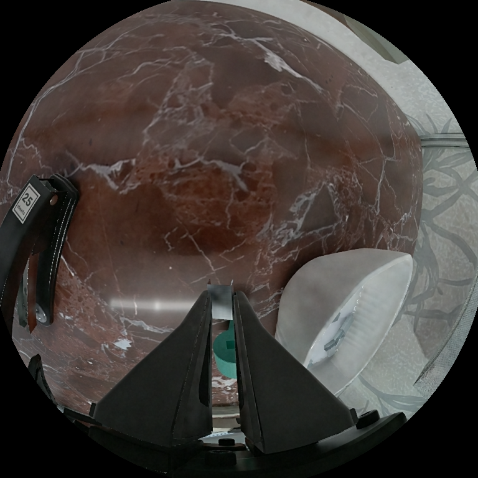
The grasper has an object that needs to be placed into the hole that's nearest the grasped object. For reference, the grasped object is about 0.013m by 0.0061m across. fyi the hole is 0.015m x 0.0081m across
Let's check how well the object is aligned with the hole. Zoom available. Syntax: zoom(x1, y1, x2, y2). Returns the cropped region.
zoom(170, 260, 310, 400)
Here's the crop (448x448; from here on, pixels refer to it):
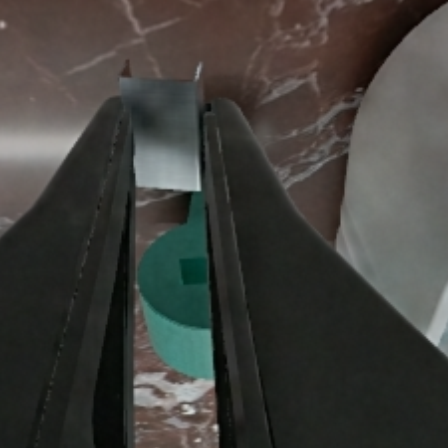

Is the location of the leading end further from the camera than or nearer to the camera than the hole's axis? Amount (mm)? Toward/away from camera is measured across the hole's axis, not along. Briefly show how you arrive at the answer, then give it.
Leading end at [169, 178], hole at [212, 269]
Gap along the axis ≈ 34.1 mm
Pushed straight in, it lands at [183, 289]
Its miss has a component of 17.5 px nearer to the camera
Scale that way ≈ 3.31 px/mm
Offset = 17.5 / 3.31 = 5.3 mm
=> 5.3 mm nearer

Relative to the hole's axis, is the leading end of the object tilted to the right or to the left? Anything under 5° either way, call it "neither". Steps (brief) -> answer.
Leading end at [169, 178]
20 mm back along its center line: [161, 86]
If it were straight, that would be at [160, 86]
The difference has a component of 1.3 px to the right
At about 6.08 px/mm, that's 1.3 / 6.08 = 0.2 mm
Its rear end leans asin(0.2 / 20) = 1° that way, so its leading end points to the left
=> neither

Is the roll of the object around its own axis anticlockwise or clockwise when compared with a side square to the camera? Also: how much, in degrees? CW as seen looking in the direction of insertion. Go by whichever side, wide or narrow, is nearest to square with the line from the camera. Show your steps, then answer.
Across its leading end, its midline runs from [135, 174] to [205, 180]
Square to the camera, that would run from [134, 180] to [205, 174]
So it's rolled about 14° clockwise
=> 14° clockwise

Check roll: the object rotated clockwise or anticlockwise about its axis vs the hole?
clockwise

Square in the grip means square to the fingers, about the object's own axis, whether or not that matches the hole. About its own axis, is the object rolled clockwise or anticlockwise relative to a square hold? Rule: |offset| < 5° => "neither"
clockwise

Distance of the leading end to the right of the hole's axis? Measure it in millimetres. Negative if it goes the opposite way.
-7.0

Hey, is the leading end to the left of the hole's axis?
yes
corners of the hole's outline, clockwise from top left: [179, 258], [244, 254], [247, 280], [179, 284]
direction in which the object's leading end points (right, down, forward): [0.02, 0.96, 0.26]
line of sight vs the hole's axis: 40°
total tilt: 1°
